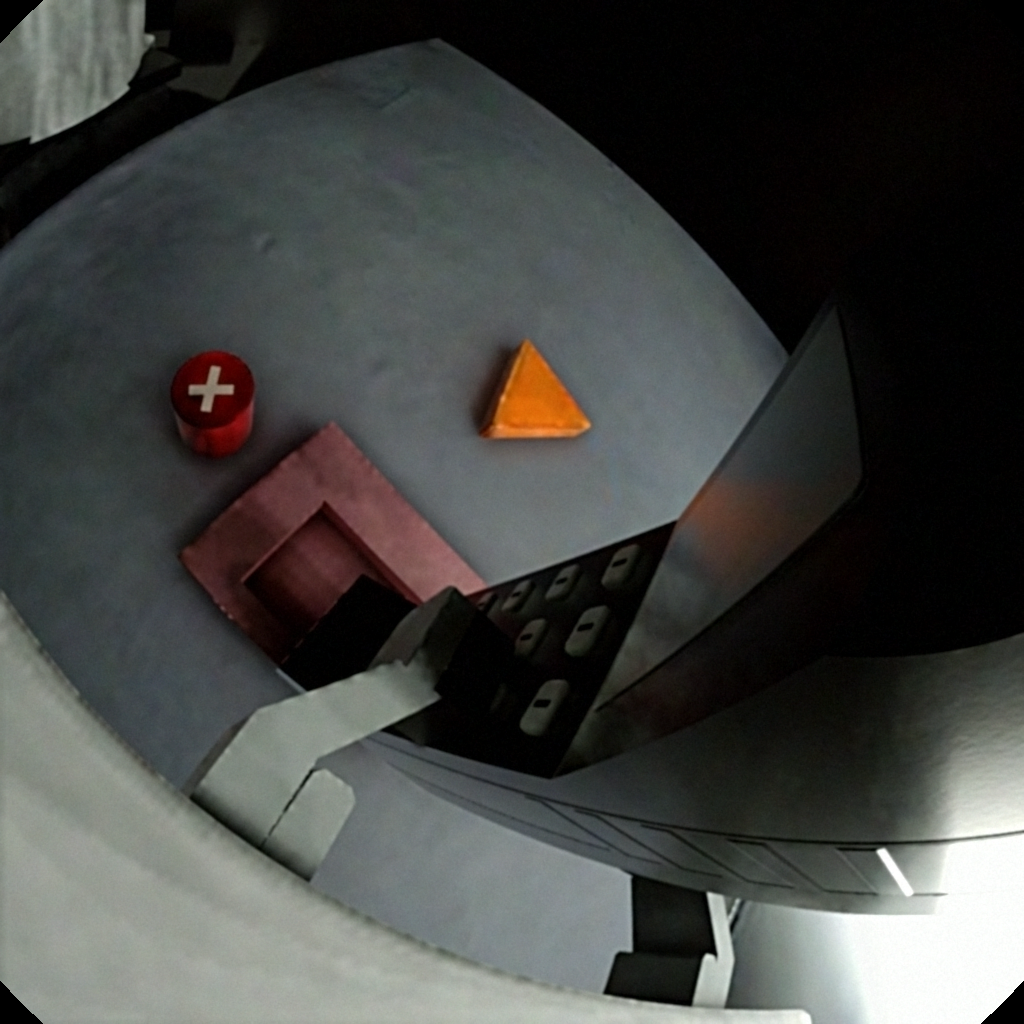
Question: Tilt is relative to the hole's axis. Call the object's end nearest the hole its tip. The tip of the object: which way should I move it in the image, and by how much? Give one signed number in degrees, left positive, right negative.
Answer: -3°
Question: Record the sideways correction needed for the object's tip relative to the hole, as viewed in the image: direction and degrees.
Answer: Right, 3°
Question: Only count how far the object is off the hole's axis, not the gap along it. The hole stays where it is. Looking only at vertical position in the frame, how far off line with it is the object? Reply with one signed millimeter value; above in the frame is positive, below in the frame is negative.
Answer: -28.4 mm
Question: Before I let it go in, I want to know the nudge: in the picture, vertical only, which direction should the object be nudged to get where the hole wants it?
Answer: Up
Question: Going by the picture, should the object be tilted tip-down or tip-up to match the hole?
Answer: tip-up
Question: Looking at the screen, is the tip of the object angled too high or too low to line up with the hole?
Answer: Too low
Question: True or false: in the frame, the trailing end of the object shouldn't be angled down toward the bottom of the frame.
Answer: False
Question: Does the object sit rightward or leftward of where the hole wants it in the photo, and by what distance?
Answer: Rightward, 12.5 mm
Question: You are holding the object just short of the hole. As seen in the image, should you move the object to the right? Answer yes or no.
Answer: No
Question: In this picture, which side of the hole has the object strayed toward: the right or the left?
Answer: It has strayed toward the right.
